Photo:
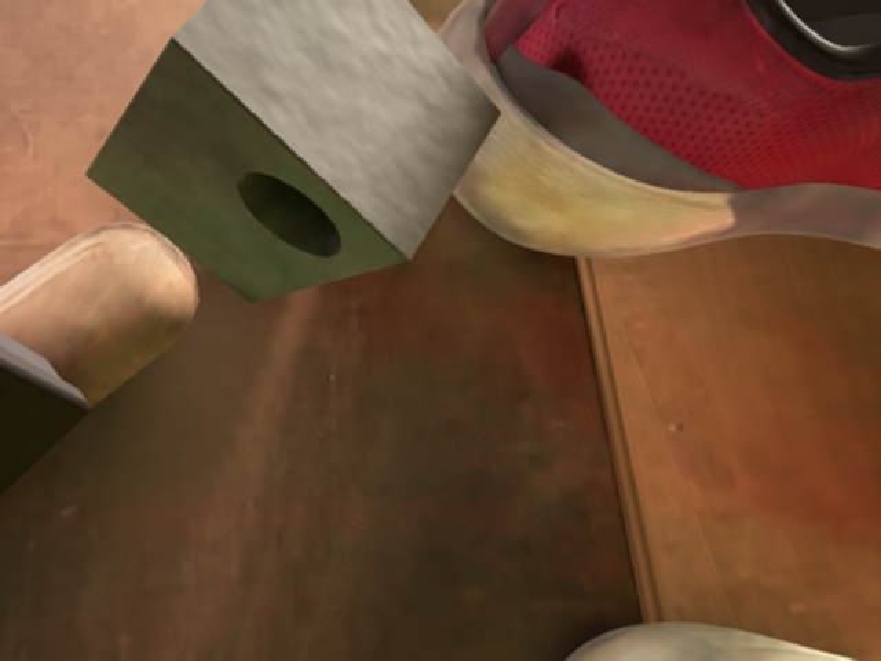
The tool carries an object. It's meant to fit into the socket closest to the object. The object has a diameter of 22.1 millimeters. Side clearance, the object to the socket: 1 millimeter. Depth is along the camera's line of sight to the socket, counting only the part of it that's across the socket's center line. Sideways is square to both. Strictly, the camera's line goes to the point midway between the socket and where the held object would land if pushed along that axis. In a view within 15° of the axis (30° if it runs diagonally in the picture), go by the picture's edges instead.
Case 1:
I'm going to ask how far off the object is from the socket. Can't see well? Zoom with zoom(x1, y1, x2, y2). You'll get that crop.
zoom(0, 40, 530, 570)
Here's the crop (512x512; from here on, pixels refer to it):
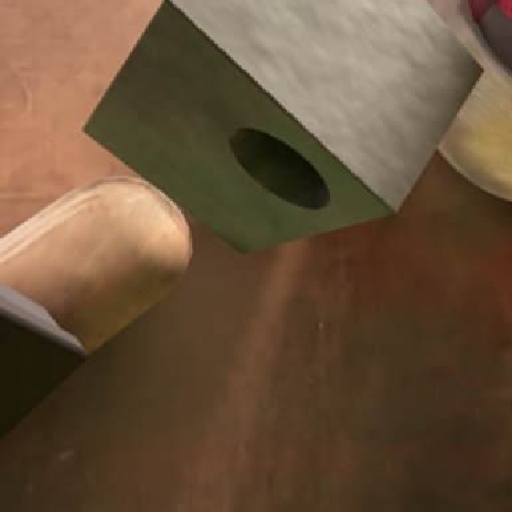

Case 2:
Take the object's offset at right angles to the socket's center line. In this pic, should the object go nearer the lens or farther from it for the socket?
Farther

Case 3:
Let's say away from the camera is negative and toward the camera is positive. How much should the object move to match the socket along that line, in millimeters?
-10.0 mm

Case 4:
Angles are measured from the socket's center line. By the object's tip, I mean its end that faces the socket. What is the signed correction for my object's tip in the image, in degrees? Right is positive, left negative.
-14.0°

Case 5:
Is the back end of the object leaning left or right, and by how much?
Left, 14.0°
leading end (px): (171, 205)
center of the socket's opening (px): (279, 171)
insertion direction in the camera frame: [0.45, -0.80, 0.40]
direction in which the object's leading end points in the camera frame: [0.68, -0.65, 0.35]

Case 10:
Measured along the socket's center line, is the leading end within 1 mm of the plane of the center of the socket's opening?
no
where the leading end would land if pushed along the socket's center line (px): (244, 115)
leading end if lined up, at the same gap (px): (216, 256)
